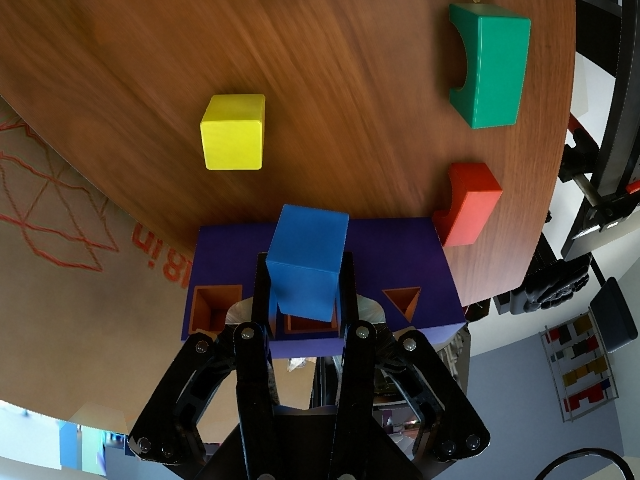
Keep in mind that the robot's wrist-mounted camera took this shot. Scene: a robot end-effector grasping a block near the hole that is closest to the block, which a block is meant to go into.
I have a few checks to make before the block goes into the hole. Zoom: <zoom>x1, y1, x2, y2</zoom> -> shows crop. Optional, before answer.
<zoom>210, 200, 410, 400</zoom>
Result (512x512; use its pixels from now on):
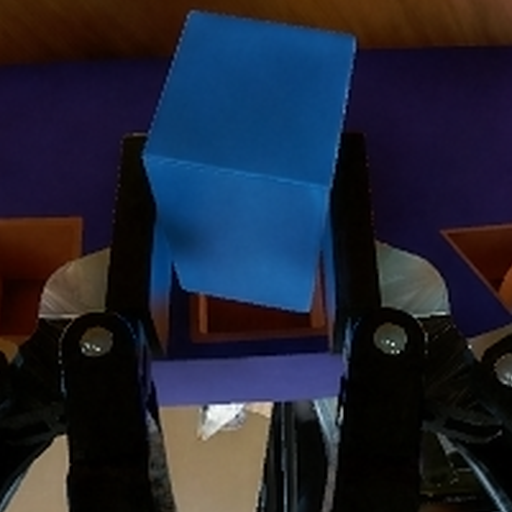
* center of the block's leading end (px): (258, 241)
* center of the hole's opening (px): (258, 272)
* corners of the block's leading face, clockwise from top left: (211, 173), (331, 195), (309, 315), (180, 290)
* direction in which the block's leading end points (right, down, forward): [-0.01, 0.55, 0.84]
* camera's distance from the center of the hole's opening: 18.6 cm
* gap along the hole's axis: 16 mm
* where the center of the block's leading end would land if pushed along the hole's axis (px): (258, 270)

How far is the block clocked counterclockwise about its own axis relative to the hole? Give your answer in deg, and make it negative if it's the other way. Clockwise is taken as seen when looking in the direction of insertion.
-15

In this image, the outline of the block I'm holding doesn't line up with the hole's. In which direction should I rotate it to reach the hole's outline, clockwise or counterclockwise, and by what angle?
Counterclockwise, 15°.

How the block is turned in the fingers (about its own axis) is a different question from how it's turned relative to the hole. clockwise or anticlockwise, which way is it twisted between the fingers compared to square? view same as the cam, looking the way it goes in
clockwise

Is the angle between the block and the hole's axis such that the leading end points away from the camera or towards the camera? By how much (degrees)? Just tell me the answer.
away, 4 degrees

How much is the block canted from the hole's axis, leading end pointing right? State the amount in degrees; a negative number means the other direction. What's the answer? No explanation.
1

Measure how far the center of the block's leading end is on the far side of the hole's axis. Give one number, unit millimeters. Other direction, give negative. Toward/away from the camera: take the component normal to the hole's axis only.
1
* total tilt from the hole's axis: 4 degrees
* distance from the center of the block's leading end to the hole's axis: 1 mm
